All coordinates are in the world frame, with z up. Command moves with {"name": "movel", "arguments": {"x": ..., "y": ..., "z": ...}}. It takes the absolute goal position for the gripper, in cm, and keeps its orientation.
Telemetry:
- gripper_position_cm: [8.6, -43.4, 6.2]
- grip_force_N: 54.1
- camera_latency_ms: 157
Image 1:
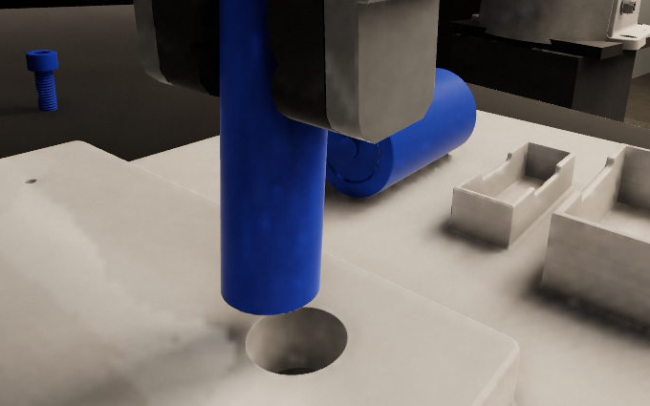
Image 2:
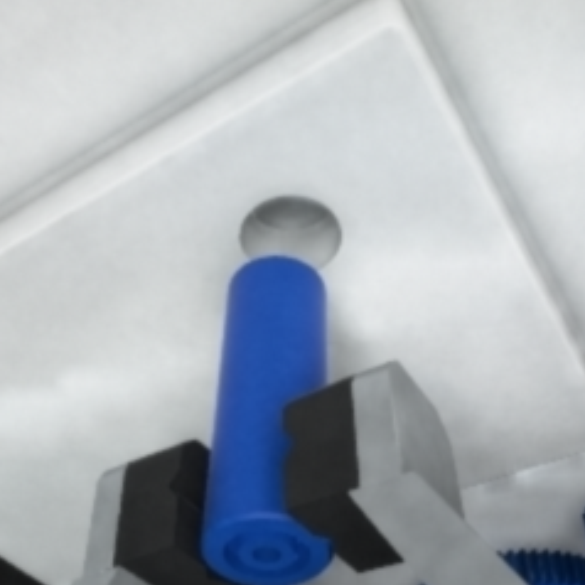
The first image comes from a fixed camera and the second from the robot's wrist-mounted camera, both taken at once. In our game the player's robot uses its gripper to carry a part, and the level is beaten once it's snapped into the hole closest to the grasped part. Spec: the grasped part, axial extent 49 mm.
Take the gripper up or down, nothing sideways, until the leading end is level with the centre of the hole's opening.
{"name": "movel", "arguments": {"x": 8.6, "y": -43.4, "z": 5.3}}

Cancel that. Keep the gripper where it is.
{"name": "movel", "arguments": {"x": 8.6, "y": -43.4, "z": 6.2}}

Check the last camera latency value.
157 ms
